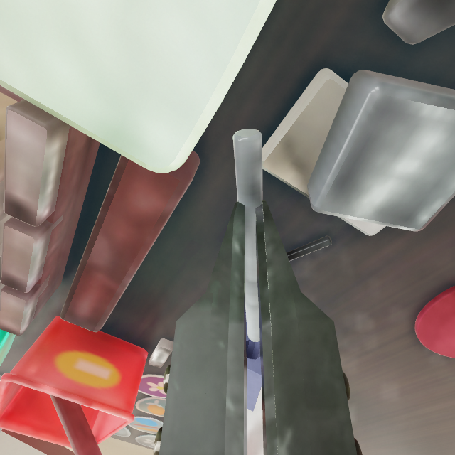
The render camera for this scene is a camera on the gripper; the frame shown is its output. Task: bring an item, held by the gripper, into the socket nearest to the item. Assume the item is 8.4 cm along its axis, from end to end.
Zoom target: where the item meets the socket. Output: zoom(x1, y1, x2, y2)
zoom(200, 290, 310, 400)
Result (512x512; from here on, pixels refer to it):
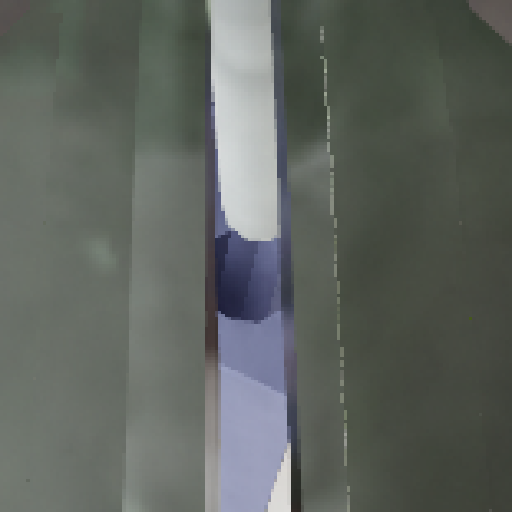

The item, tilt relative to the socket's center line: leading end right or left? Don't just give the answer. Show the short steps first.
Leading end at [259, 210]
20 mm back along its center line: [253, 75]
If it were straight, that would be at [290, 75]
The difference has a component of 35.5 px left
At about 12.85 px/mm, that's 35.5 / 12.85 = 2.8 mm
Its rear end leans asin(2.8 / 20) = 8° that way, so its leading end points right
=> Right

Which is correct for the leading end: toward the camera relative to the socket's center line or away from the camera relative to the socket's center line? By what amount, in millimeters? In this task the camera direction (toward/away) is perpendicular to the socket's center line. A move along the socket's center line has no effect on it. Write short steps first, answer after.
Leading end at [259, 210], socket at [244, 275]
Gap along the axis ≈ 14.3 mm
Pushed straight in, it lands at [241, 291]
Its miss has a component of 16.4 px toward the camera
Scale that way ≈ 9.88 px/mm
Offset = 16.4 / 9.88 = 1.7 mm
=> Toward, 1.7 mm
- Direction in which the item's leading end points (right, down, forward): [0.09, 0.78, 0.62]
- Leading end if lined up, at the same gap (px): [262, 194]
